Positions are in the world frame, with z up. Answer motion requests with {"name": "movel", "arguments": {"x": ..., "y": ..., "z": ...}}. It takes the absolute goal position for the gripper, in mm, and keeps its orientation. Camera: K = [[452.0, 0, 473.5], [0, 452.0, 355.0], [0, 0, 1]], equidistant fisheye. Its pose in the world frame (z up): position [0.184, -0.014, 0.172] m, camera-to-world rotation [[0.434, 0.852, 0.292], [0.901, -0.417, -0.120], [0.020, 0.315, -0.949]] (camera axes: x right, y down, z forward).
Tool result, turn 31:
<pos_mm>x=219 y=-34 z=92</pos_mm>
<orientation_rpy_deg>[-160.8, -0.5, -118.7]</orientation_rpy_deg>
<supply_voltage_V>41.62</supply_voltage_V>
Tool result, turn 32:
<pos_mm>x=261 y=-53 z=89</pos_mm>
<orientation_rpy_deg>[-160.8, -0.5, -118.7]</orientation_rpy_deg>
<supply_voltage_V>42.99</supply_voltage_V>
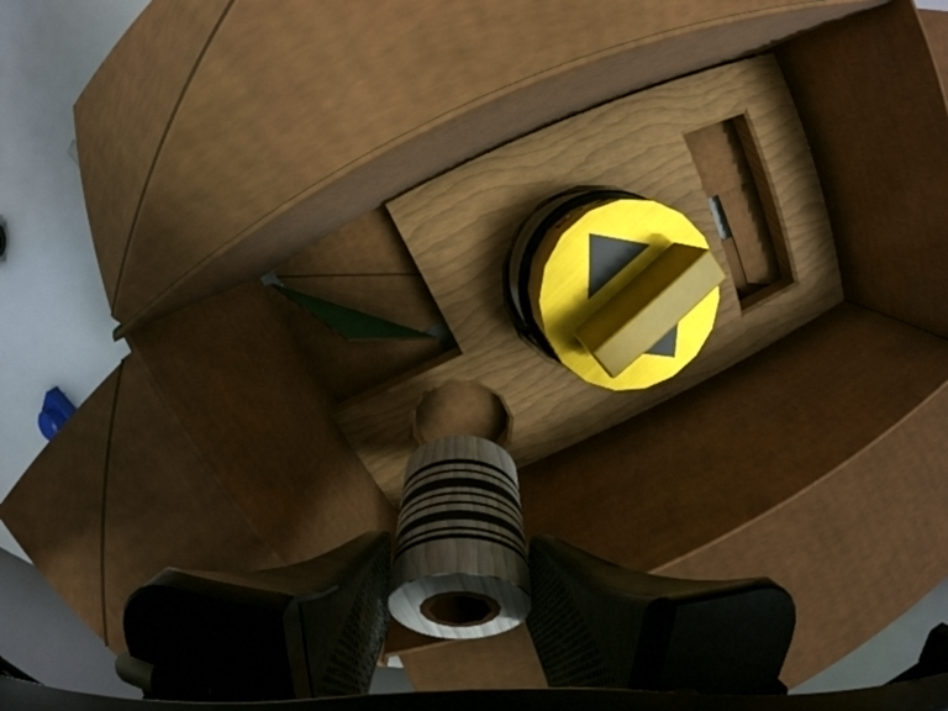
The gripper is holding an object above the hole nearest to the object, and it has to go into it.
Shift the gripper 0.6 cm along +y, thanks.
{"name": "movel", "arguments": {"x": 261, "y": -47, "z": 89}}
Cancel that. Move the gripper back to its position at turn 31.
{"name": "movel", "arguments": {"x": 219, "y": -34, "z": 92}}
